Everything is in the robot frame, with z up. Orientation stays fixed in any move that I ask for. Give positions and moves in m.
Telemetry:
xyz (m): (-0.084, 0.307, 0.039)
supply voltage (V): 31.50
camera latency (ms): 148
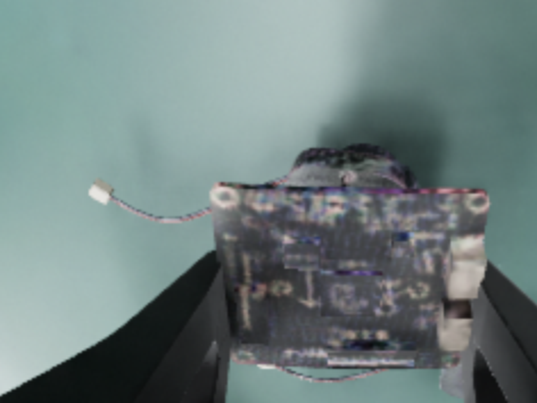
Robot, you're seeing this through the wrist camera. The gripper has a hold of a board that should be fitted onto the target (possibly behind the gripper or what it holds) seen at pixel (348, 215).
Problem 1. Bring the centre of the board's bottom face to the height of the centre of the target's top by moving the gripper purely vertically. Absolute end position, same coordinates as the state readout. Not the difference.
(-0.084, 0.307, 0.011)
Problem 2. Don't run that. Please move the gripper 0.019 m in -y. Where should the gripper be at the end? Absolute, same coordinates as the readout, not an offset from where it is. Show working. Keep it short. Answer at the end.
Now at (-0.084, 0.307, 0.039)
Move by (0.000, -0.019, 0.000)
x: -0.084 + 0.000 = -0.084
y: 0.307 - 0.019 = 0.288
z: 0.039 + 0.000 = 0.039
Final answer: (-0.084, 0.288, 0.039)
